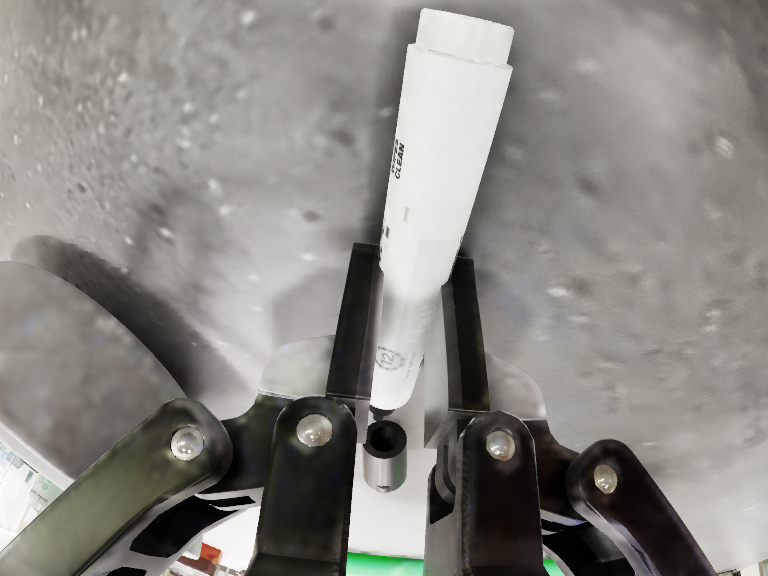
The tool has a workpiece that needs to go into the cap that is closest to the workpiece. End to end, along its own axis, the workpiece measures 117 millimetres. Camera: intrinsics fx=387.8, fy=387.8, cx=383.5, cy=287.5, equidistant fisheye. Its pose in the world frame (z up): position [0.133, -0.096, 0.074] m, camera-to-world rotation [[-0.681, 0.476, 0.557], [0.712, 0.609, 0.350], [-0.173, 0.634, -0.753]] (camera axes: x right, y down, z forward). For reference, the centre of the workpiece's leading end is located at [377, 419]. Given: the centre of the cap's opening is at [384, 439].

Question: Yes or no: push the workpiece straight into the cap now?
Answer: No. Tilt the workpiece's rear end 8° to the left and 3° further from the camera, pivoting on its leading end. Move the workpiece 2 mm nearer to the camera. Then guide it straight in.
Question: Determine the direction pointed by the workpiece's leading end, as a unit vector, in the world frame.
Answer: [0.81, 0.59, -0.02]
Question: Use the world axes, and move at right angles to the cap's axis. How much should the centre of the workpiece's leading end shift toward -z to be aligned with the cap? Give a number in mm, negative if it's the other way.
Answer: -2
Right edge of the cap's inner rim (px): [399, 438]
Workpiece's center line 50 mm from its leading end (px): [401, 321]
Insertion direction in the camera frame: [0.01, 0.77, 0.63]
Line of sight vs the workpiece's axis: 29°
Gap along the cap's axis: 10 mm
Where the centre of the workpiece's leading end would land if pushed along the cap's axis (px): [378, 433]
